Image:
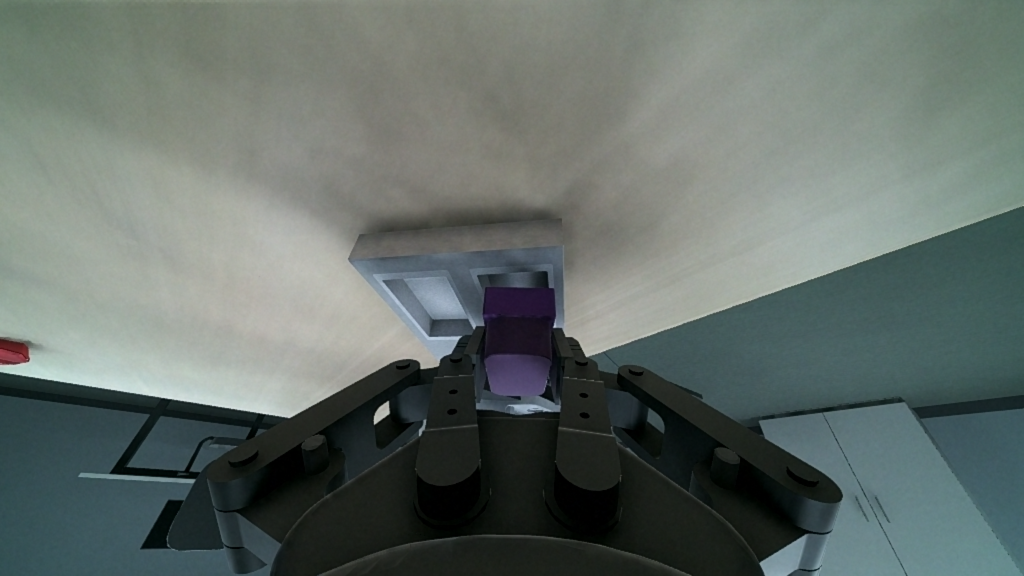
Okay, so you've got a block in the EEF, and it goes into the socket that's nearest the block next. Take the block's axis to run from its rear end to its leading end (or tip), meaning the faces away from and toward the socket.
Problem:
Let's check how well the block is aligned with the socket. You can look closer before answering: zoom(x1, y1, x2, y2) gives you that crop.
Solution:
zoom(430, 230, 610, 410)
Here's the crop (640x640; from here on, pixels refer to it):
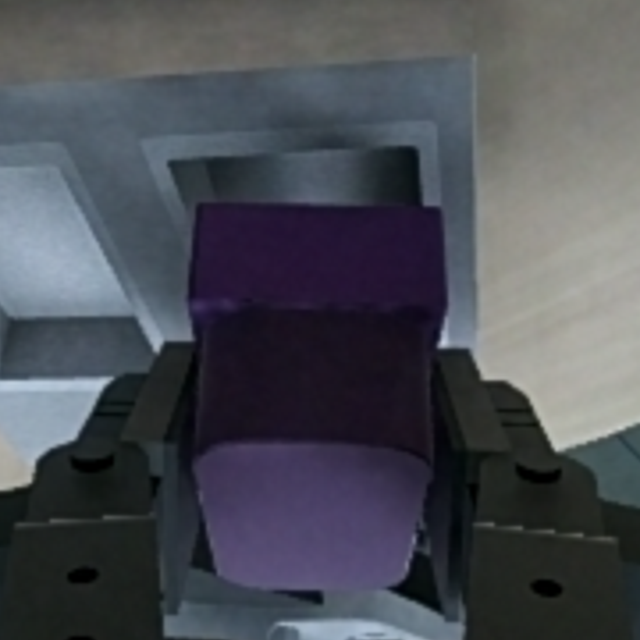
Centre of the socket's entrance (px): [319, 279]
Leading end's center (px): [315, 320]
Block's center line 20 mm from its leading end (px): [313, 445]
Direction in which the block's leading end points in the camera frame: [0.03, -0.82, 0.57]
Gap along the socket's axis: 8.1 mm
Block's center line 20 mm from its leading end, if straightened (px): [310, 444]
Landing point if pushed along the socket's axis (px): [317, 274]
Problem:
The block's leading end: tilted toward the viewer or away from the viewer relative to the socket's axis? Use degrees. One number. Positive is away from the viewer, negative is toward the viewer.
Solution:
-0.4
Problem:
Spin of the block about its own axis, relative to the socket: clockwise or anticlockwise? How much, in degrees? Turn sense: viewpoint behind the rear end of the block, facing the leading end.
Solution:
8.1° clockwise
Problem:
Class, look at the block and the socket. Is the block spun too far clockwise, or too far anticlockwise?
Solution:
clockwise
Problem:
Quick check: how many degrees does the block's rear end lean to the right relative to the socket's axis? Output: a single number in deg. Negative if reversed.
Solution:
1.0
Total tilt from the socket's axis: 1.1°
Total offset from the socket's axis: 1.6 mm
